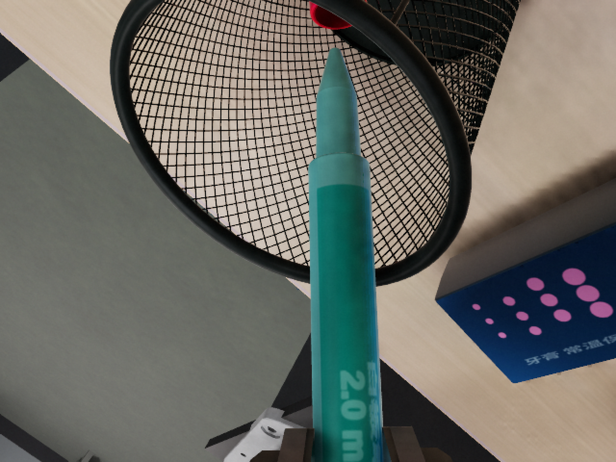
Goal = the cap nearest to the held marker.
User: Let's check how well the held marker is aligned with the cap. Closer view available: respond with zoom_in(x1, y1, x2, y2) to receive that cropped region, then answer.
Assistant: zoom_in(240, 0, 410, 170)
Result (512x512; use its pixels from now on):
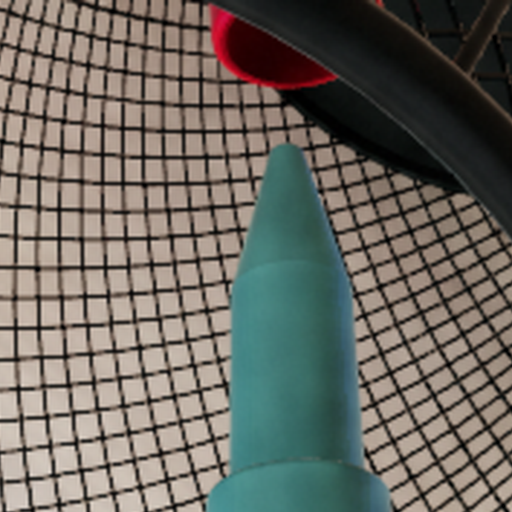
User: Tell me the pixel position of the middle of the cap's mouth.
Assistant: (298, 37)
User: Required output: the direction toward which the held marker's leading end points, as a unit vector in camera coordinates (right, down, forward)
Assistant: [-0.02, -0.95, 0.32]
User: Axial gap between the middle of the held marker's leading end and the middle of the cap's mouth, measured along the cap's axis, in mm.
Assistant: 12.4 mm
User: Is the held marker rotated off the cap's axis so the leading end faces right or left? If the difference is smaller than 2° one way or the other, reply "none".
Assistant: right
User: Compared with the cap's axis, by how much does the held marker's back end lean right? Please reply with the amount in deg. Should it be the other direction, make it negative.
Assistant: -4
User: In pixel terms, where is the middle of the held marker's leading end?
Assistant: (286, 149)
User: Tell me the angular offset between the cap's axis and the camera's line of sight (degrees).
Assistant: 52
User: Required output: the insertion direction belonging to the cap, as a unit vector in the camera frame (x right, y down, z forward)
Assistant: [-0.08, -0.94, 0.34]
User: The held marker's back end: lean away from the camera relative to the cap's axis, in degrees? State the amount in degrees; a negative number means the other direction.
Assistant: 0
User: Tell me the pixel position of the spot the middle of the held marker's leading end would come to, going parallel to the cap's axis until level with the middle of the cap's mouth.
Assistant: (273, 39)
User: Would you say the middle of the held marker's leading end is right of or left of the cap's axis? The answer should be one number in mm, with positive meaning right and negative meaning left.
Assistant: -2.4
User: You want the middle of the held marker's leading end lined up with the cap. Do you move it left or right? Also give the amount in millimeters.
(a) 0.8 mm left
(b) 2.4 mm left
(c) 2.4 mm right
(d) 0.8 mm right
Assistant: c
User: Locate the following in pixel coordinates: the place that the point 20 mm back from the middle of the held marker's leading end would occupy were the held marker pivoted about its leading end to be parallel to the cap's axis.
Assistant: (308, 339)
